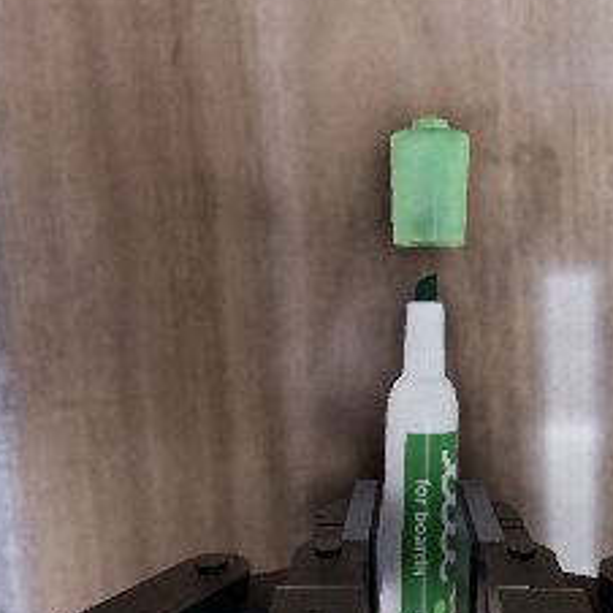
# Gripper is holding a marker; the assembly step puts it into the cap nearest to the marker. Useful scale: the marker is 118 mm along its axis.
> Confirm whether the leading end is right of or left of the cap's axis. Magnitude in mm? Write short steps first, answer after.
Leading end at (429, 273), cap at (428, 244)
Gap along the axis ≈ 6.3 mm
Pushed straight in, it lands at (430, 244)
Its miss has a component of 1.7 px right
Scale that way ≈ 4.48 px/mm
Offset = 1.7 / 4.48 = 0.4 mm
Final answer: right, 0.4 mm
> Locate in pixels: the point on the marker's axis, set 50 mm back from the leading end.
(423, 490)
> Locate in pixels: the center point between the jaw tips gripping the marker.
(418, 531)
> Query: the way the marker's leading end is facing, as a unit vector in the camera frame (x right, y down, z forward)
[0.03, -1.00, -0.08]
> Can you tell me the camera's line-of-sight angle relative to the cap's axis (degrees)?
85°
